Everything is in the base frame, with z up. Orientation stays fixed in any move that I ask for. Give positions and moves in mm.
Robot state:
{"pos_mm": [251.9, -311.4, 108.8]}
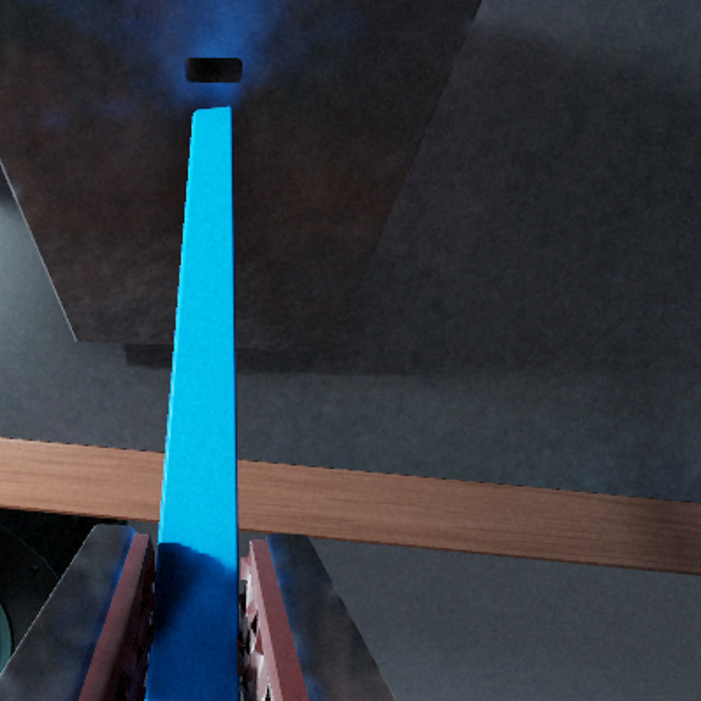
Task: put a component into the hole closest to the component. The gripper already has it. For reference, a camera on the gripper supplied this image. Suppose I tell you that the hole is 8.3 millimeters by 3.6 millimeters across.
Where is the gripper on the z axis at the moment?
108.8 mm
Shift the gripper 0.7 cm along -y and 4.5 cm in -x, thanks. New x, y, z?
[206.9, -318.4, 108.8]
